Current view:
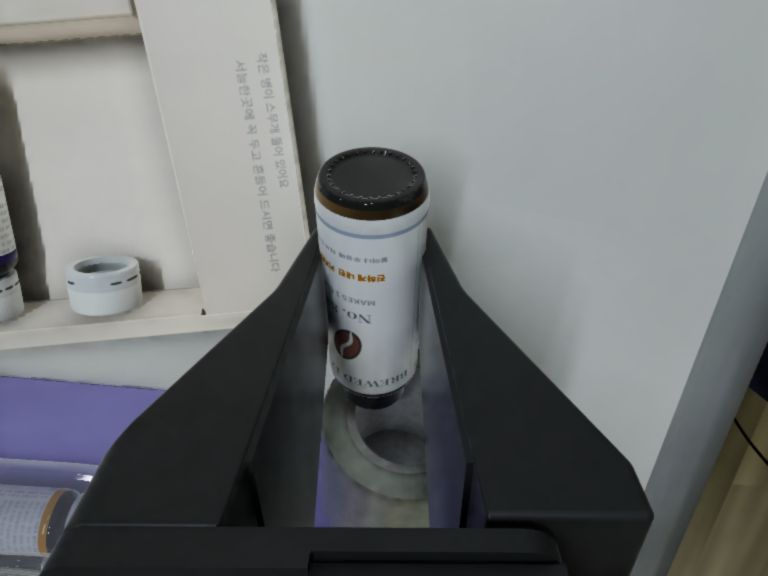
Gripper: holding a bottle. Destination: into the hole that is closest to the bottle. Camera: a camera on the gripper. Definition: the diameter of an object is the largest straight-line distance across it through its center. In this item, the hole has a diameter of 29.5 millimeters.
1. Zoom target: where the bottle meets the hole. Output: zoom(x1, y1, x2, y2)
zoom(160, 110, 600, 550)
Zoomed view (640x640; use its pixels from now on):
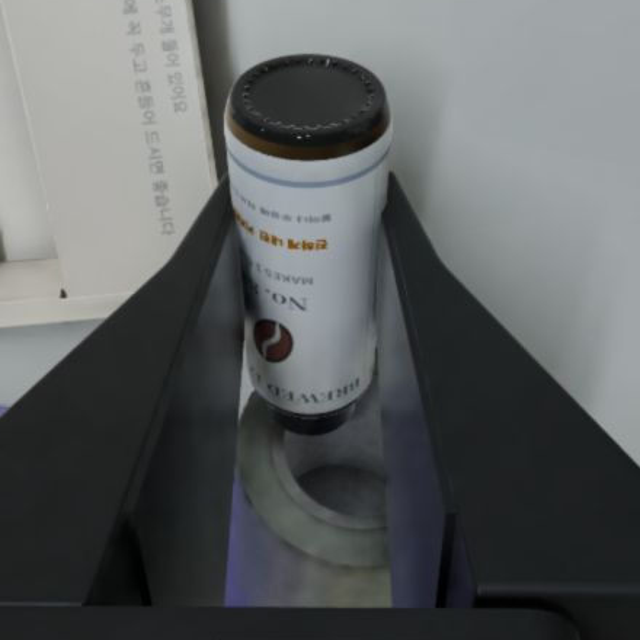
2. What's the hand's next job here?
Tilt the bottle's rear end 5° right and 5° closer to the camera, pivoting on its leading end. Move the bottle 10.8 mm right and 4.9 mm closer to the camera. Then slide it straight in.
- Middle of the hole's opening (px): [357, 444]
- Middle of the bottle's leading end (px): [311, 398]
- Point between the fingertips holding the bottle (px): [315, 202]
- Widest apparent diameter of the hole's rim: 149 px
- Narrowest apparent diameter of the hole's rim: 133 px
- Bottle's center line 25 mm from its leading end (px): [310, 312]
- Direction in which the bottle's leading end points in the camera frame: [-0.01, 0.73, 0.69]
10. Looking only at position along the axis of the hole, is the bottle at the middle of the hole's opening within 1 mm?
No
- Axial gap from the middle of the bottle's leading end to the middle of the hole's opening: 6.0 mm
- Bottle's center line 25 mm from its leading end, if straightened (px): [321, 324]
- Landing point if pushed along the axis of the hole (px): [309, 413]
